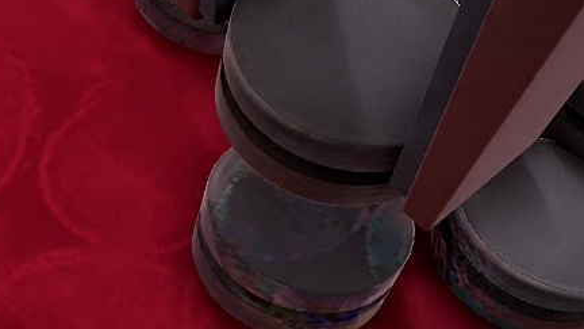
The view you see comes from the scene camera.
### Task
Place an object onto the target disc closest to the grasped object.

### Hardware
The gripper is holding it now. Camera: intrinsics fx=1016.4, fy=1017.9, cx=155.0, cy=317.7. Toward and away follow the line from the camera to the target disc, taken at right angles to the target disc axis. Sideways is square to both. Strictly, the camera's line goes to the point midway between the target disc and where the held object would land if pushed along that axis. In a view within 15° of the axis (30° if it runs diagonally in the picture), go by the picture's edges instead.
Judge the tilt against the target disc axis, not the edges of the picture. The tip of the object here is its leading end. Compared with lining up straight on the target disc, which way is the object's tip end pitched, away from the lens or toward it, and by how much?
Away from the lens, 8°
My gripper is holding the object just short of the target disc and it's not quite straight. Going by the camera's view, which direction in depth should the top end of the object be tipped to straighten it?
Away from the camera
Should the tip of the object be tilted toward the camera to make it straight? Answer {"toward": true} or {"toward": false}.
{"toward": true}
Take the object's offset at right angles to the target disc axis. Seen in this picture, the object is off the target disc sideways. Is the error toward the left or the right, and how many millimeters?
Toward the left, 2.6 mm
